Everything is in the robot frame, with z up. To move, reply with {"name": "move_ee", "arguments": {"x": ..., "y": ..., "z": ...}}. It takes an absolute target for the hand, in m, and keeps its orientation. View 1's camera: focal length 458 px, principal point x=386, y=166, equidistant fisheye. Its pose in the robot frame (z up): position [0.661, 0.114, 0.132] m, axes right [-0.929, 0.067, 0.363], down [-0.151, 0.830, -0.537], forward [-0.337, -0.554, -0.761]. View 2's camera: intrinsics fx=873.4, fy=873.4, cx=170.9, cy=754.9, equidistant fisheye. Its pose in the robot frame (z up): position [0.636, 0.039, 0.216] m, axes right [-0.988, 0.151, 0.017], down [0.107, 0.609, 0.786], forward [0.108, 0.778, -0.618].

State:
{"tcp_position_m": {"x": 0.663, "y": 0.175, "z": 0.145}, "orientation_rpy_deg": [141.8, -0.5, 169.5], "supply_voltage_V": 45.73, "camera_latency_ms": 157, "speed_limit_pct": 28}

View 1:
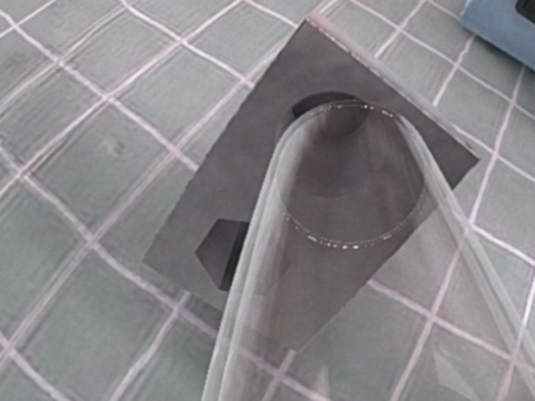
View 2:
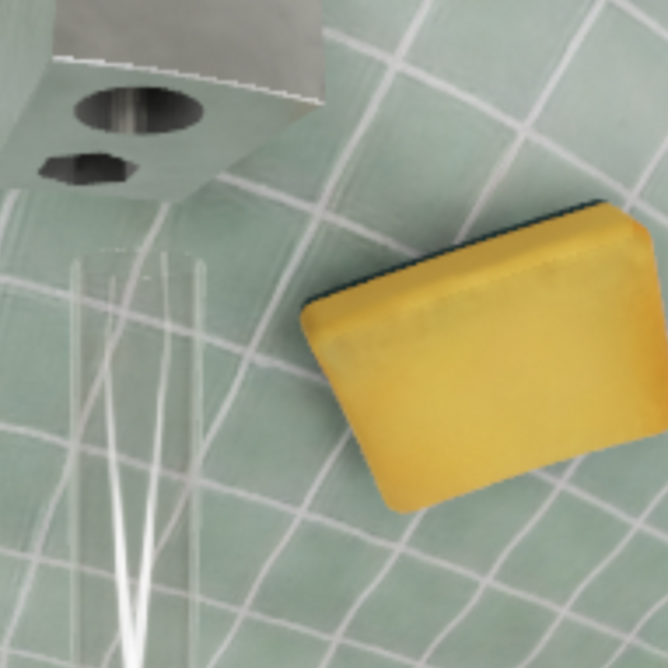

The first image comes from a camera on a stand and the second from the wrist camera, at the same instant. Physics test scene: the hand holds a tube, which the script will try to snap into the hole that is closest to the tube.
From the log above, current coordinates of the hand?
{"x": 0.663, "y": 0.175, "z": 0.145}

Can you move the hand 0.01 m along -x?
{"name": "move_ee", "arguments": {"x": 0.653, "y": 0.175, "z": 0.145}}
